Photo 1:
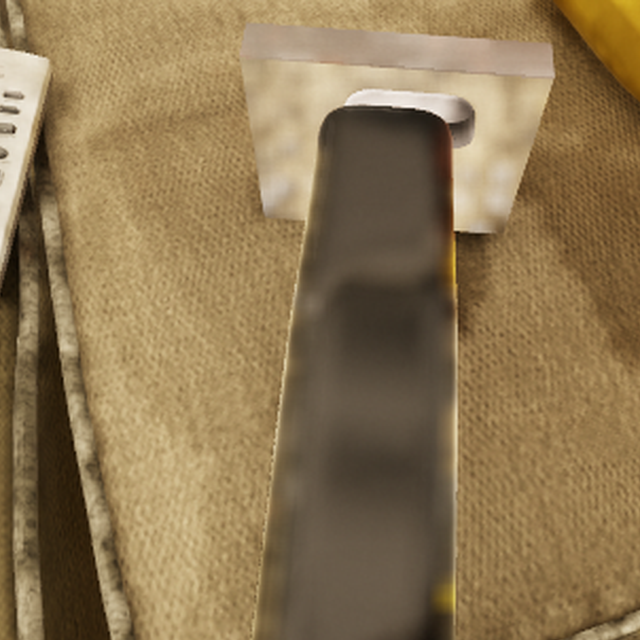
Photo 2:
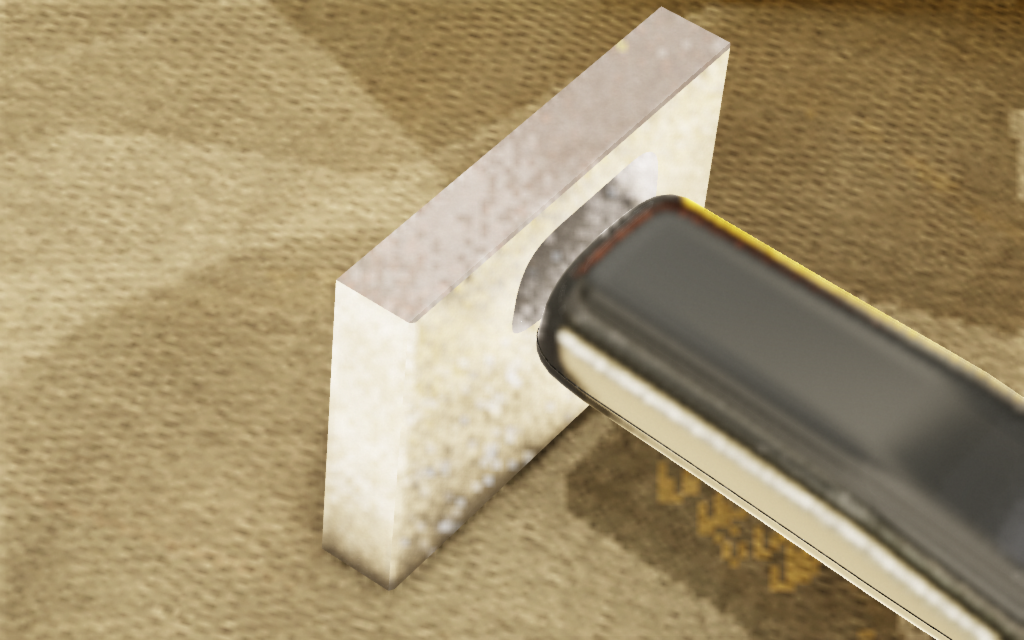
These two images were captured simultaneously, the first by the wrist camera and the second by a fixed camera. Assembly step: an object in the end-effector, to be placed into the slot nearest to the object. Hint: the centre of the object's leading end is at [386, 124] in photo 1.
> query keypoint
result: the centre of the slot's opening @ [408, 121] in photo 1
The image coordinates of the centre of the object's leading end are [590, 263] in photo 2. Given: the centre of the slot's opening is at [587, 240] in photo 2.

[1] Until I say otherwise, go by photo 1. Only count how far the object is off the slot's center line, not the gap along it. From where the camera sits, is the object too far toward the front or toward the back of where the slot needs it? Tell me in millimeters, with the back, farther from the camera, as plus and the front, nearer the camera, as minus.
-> -3.2 mm
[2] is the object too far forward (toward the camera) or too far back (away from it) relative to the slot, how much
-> too far forward, 3.2 mm
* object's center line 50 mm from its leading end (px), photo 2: [825, 412]
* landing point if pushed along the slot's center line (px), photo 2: [566, 249]
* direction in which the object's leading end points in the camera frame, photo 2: [-0.79, -0.52, 0.32]
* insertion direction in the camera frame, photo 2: [-0.80, -0.47, 0.38]
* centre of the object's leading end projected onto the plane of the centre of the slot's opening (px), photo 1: [387, 112]
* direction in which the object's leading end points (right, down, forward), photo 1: [0.06, -0.93, 0.35]
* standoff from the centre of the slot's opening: 5.4 mm
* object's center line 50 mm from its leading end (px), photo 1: [378, 256]
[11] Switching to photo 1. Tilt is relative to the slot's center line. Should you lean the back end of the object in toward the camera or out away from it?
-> toward
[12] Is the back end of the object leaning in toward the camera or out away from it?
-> away
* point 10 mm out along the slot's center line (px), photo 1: [407, 143]
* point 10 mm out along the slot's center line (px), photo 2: [633, 265]
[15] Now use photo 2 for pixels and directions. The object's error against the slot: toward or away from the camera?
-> Toward
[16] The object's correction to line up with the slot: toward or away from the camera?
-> Away
